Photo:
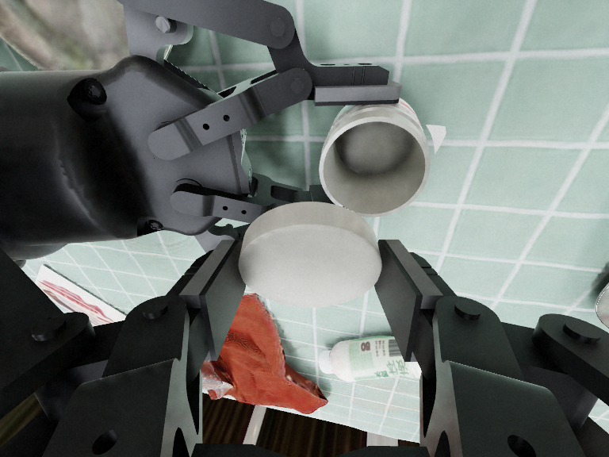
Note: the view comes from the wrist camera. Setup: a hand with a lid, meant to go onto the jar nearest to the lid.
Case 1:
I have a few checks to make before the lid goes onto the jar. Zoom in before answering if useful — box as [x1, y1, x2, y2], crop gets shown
[170, 100, 510, 440]
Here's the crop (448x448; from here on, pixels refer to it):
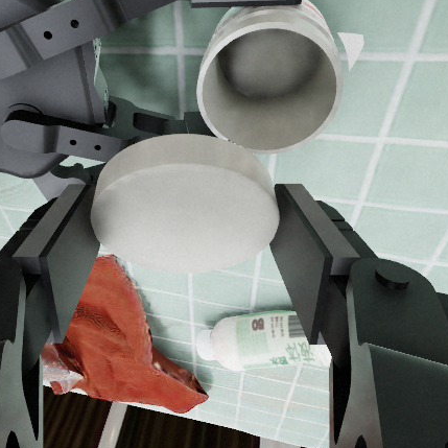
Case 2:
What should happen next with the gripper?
Swing the lid's back end 12.4° to the left and 8.8° toward the viewer, pivoting on its leading end. Shift the lid 18.8 mm to the right and 23.8 mm toward the viewer. Then push it straight on.
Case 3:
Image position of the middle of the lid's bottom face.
(184, 198)
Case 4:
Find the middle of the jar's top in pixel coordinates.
(265, 96)
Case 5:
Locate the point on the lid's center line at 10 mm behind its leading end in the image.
(184, 226)
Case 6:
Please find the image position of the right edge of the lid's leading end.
(270, 202)
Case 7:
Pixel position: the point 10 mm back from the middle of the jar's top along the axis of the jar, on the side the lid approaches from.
(265, 110)
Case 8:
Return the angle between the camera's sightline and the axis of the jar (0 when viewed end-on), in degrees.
24.3°
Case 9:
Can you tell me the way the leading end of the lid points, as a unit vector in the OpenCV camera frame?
[0.01, -0.73, 0.69]
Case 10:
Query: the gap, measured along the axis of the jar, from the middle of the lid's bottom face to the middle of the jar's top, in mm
30.5 mm
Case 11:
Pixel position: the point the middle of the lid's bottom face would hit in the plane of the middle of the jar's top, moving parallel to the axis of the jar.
(200, 145)
